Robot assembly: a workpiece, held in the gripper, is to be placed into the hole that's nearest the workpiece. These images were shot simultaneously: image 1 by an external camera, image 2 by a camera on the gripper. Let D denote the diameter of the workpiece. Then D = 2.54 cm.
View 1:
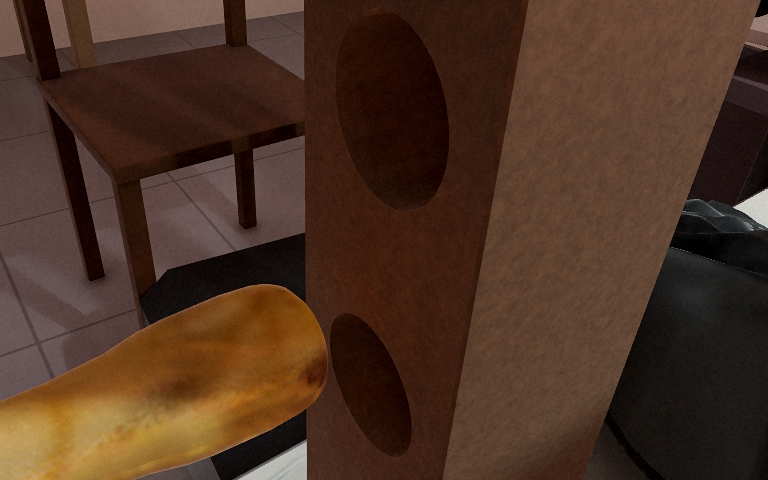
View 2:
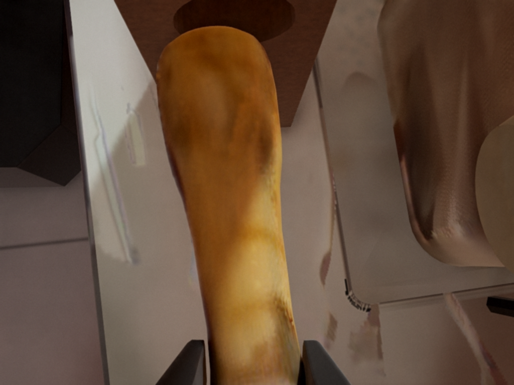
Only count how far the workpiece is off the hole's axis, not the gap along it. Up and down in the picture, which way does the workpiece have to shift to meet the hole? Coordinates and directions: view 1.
Down

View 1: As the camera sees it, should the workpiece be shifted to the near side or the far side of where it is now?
the far side

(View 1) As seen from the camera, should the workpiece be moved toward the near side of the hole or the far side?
far

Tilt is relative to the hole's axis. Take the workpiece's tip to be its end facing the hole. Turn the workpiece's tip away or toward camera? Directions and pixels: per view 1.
toward

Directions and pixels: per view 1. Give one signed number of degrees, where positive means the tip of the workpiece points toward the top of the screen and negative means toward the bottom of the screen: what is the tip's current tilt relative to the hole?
2.3

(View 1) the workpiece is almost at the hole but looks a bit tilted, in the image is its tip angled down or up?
its tip is angled up.

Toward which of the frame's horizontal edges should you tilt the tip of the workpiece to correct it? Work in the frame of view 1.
Toward the bottom edge
